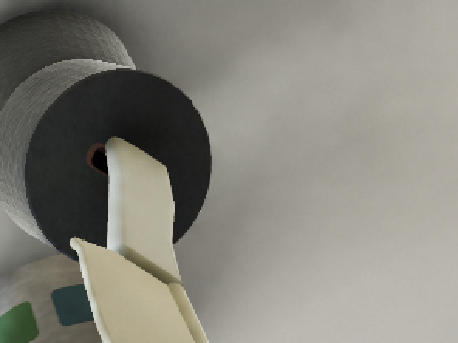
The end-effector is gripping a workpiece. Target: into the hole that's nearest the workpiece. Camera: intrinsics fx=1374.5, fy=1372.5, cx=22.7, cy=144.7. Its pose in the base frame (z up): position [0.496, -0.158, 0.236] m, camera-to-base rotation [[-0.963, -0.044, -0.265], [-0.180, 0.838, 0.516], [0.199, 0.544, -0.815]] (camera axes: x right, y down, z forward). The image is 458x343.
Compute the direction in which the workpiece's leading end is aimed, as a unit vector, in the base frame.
[-0.28, 0.35, -0.90]
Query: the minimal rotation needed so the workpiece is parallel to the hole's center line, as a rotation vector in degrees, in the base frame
[4, -19, -9]
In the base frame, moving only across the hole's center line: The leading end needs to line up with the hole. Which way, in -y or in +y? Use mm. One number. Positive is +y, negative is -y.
+2.5
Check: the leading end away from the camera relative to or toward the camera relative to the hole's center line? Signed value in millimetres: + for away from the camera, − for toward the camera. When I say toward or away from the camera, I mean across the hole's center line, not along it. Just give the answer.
+0.7
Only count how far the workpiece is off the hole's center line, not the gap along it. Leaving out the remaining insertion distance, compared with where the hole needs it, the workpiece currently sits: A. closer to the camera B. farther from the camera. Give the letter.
B
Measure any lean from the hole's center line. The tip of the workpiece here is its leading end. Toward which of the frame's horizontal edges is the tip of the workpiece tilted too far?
Toward the top edge
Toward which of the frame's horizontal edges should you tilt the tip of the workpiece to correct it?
Toward the bottom edge
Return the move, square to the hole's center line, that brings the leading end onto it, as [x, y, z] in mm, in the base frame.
[1.6, 2.5, 1.3]
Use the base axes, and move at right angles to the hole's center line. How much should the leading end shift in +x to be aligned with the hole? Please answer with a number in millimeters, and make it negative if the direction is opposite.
+1.6
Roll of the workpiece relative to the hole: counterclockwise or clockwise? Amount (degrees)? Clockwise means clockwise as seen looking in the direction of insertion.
1° clockwise
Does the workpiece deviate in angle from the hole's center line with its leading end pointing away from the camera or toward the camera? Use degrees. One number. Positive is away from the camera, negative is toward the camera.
+19
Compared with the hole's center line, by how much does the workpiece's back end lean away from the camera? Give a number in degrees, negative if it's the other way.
-19
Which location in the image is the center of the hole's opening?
(122, 170)
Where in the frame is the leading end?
(135, 155)
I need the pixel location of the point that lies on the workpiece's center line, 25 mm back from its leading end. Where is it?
(143, 186)
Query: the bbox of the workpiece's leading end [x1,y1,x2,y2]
[110, 137, 160, 173]
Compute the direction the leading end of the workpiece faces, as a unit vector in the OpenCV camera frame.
[0.03, -0.18, 0.98]
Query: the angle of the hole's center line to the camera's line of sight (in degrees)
26
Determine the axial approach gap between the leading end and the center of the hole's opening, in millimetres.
1.7
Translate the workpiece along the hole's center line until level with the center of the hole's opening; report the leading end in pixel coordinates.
(131, 154)
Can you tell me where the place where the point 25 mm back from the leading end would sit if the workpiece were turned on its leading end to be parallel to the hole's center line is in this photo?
(200, 179)
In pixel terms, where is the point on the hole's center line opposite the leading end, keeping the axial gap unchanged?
(125, 171)
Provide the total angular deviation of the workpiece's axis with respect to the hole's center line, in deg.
21
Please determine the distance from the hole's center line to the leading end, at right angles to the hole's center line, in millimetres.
3.3
